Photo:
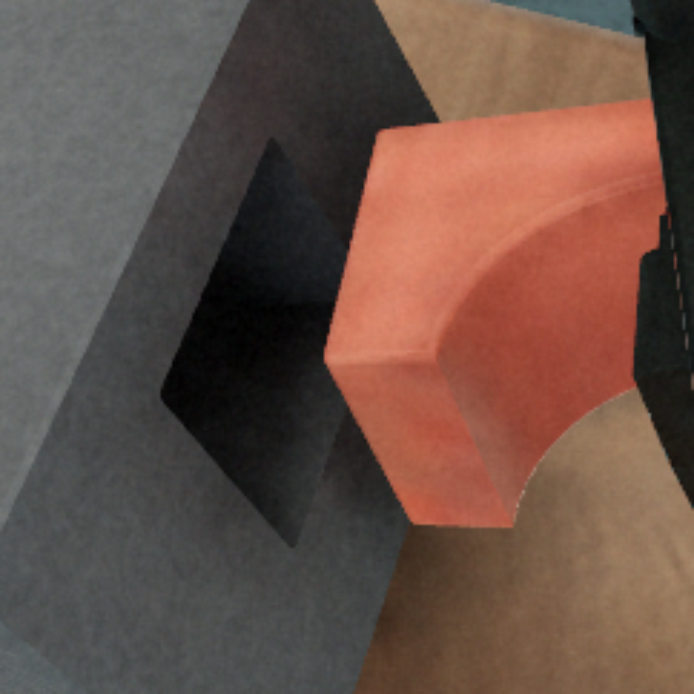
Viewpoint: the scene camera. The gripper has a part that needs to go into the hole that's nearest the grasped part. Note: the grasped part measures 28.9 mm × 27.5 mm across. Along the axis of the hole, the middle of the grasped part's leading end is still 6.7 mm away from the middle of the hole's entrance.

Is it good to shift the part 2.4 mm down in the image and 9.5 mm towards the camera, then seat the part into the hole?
No. Swing the part's rear end 5° down in the image and 8° towards the camera, pivoting on its leading end. Twist it 4° counterclockwise, as seen from its rear end. Then make that move, and guide it straight in.
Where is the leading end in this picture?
(392, 327)
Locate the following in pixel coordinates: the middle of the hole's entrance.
(282, 345)
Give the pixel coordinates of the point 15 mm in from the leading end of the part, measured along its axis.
(548, 320)
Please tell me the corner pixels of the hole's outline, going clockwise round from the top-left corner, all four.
(271, 133), (383, 304), (293, 552), (157, 396)
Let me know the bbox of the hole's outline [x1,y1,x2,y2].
[157, 133, 383, 552]
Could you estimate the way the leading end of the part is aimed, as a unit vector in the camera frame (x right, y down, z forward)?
[-0.84, 0.07, 0.54]
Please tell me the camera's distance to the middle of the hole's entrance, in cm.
14.4 cm
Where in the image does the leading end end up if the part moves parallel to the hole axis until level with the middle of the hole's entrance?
(333, 324)
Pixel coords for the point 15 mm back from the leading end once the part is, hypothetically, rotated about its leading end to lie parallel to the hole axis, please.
(541, 334)
